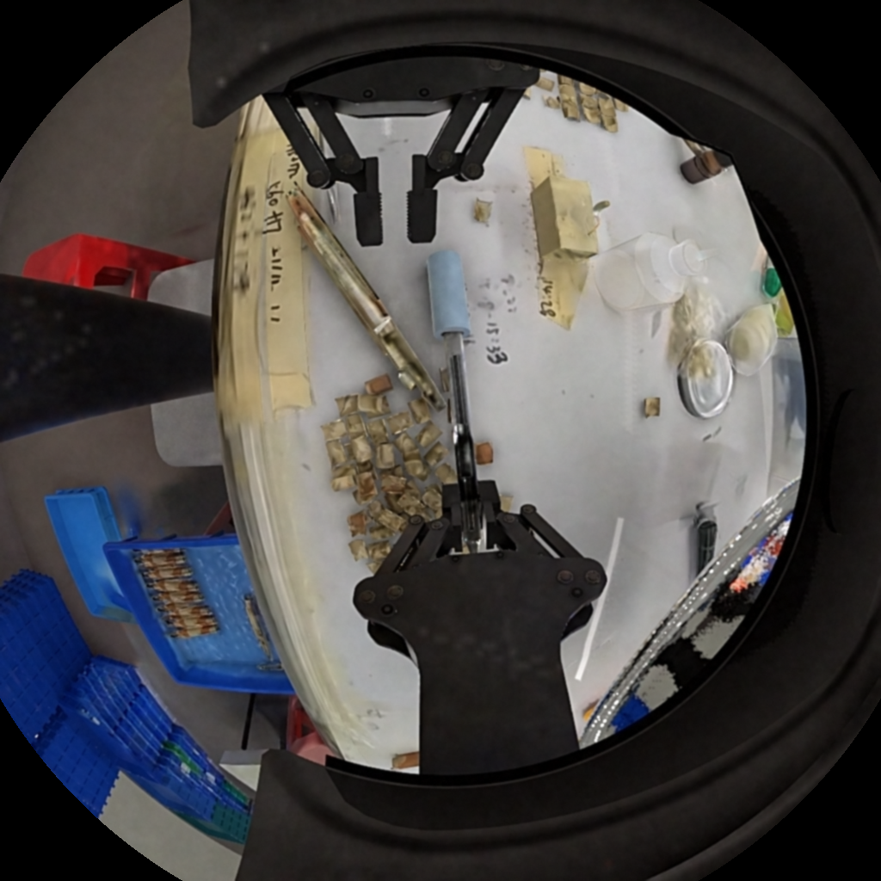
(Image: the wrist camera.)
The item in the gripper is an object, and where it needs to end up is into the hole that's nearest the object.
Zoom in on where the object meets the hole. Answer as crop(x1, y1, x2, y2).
crop(400, 320, 500, 420)
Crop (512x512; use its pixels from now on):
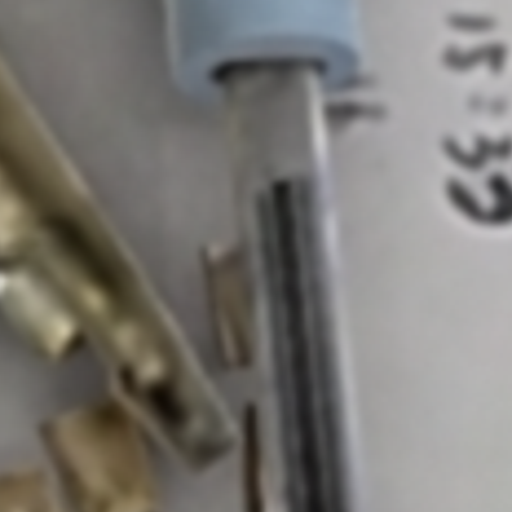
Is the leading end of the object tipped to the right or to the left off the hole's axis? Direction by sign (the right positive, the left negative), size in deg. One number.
0
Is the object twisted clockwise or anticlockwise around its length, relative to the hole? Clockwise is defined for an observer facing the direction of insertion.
anticlockwise
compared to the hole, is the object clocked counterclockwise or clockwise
counterclockwise
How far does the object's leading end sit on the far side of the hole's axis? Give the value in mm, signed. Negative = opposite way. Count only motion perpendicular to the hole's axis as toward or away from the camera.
-2.2
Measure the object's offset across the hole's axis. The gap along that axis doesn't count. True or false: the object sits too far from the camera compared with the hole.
False
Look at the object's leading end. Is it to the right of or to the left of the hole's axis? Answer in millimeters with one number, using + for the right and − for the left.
0.2
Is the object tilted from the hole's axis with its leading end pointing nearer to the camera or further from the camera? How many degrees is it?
nearer, 1°
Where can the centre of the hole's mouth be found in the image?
[267, 71]
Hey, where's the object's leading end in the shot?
[269, 71]
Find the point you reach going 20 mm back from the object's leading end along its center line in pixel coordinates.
[289, 250]
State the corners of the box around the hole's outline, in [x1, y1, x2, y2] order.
[215, 59, 320, 83]
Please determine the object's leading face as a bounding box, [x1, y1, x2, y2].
[221, 59, 317, 83]
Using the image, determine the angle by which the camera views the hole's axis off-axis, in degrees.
68°
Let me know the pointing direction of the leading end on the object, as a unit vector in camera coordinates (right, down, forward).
[-0.09, -0.99, 0.08]
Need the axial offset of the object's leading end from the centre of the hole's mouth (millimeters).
1.0 mm
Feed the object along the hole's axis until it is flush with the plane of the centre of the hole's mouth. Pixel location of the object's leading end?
[268, 63]
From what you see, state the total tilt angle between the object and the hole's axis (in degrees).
1°
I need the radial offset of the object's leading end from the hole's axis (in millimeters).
2.2 mm
